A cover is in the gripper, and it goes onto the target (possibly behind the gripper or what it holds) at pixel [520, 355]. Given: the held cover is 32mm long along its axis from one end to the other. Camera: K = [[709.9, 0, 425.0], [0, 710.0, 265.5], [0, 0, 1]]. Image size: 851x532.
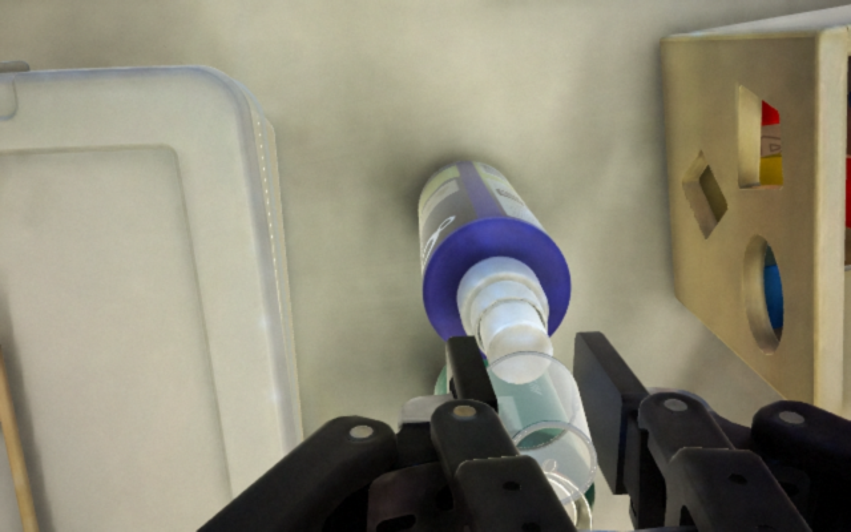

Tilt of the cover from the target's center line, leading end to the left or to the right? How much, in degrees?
left, 1 deg
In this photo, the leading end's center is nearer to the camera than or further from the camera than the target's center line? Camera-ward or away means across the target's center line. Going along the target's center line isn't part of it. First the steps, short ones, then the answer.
Leading end at (525, 401), target at (520, 355)
Gap along the axis ≈ 20.1 mm
Pushed straight on, it lands at (513, 365)
Its miss has a component of 7.8 px further from the camera
Scale that way ≈ 3.43 px/mm
Offset = 7.8 / 3.43 = 2.3 mm
Answer: further
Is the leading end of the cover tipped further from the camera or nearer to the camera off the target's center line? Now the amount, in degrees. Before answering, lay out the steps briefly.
If it were straight, the cover would be seen about 29° from end-on
It's seen about 25° from end-on
Its rear end leans 29 - 25 = 4° nearer to the camera, so its leading end points further from the camera
Answer: further, 4 deg
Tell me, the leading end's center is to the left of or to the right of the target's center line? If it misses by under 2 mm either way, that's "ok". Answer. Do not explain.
left
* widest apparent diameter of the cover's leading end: 108 px
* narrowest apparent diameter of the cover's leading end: 99 px
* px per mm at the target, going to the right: 3.8
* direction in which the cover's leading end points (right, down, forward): [-0.02, -0.22, 0.98]
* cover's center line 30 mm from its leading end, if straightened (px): (548, 472)
